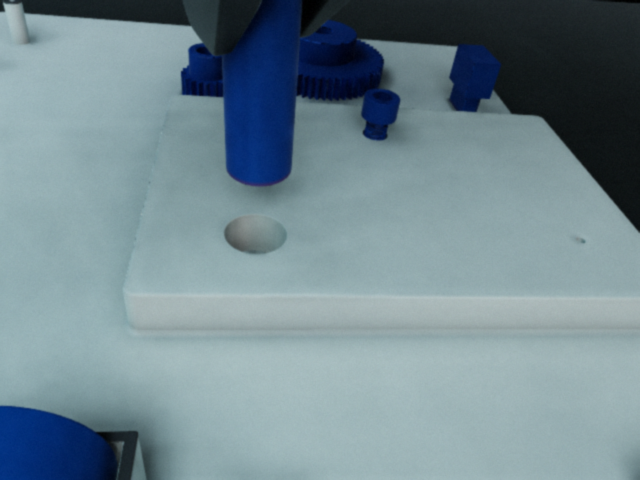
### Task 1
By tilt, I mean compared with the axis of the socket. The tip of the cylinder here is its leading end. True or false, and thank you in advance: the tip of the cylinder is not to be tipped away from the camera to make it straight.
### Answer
True
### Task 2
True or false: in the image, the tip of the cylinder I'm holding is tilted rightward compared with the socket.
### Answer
True
